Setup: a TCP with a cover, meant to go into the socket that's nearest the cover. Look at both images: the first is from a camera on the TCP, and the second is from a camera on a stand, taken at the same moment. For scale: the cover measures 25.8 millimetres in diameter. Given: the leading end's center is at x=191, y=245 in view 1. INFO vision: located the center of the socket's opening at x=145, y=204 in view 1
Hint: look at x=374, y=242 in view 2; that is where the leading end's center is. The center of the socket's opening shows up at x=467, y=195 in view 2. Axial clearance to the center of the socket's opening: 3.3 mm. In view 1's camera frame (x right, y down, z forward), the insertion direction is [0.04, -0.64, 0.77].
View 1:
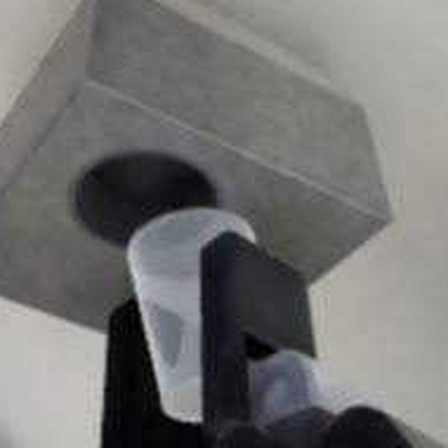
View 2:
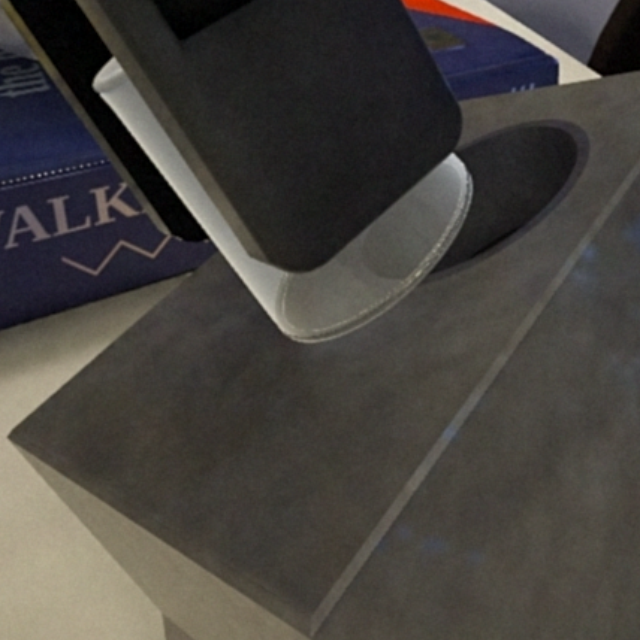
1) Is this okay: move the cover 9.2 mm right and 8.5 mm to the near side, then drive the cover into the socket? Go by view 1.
No. That move goes the wrong way. Swing the cover's tail end 7° left and 5° to the near side, pivoting on its leading end. Move the cover 9.2 mm left and 8.5 mm to the near side. Then guide it straight in.
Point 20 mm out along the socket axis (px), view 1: x=142, y=290
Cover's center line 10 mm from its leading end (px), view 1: x=198, y=290
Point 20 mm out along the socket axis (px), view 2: x=383, y=52
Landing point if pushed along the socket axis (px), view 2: x=389, y=265
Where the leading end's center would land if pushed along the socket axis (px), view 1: x=190, y=232
